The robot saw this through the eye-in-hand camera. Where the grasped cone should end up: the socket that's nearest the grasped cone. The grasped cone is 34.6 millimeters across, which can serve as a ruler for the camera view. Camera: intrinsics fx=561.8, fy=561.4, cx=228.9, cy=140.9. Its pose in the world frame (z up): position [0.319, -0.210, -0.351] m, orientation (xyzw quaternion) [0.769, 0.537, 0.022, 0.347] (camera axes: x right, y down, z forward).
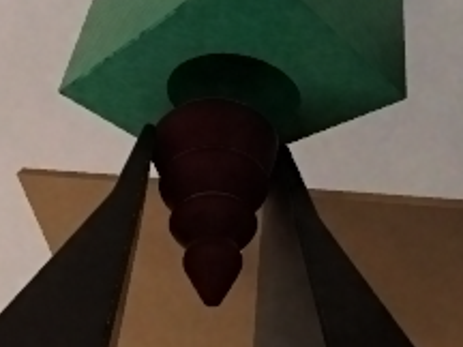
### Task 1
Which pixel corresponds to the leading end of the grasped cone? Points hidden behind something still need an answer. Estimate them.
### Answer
(214, 133)
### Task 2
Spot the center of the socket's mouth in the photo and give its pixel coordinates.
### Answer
(233, 98)
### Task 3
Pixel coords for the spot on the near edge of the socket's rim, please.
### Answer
(241, 54)
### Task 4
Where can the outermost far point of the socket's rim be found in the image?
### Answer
(226, 134)
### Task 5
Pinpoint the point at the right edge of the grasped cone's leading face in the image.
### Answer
(266, 137)
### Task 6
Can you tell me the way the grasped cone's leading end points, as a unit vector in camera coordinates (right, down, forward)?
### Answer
[-0.01, -0.72, 0.70]
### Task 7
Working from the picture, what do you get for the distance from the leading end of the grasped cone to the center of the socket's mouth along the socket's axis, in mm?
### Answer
4.4 mm
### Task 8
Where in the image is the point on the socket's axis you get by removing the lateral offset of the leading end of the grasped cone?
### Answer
(231, 112)
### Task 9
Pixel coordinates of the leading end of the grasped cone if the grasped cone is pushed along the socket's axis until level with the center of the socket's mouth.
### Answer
(216, 120)
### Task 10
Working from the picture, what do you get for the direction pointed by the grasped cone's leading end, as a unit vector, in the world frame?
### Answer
[-0.30, -0.23, -0.92]
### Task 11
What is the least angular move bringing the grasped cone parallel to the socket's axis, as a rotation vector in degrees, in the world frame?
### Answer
[12, 6, -5]
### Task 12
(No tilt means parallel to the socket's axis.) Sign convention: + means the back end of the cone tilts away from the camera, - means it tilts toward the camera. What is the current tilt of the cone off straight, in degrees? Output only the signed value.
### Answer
-13
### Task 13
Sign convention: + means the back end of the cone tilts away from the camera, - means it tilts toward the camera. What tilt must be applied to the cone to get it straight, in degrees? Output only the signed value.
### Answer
+13
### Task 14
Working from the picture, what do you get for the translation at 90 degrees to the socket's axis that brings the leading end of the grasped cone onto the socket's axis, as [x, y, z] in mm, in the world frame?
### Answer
[-6.2, 9.7, 2.8]
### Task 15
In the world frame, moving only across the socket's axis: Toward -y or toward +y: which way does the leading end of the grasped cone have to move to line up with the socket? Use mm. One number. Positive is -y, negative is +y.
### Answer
-9.7
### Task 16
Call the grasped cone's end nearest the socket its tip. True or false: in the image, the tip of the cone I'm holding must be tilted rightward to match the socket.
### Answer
True
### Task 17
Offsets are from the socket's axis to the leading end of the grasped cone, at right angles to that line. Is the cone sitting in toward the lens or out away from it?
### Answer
out
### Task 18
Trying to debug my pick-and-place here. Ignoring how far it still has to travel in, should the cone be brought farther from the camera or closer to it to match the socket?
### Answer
Closer
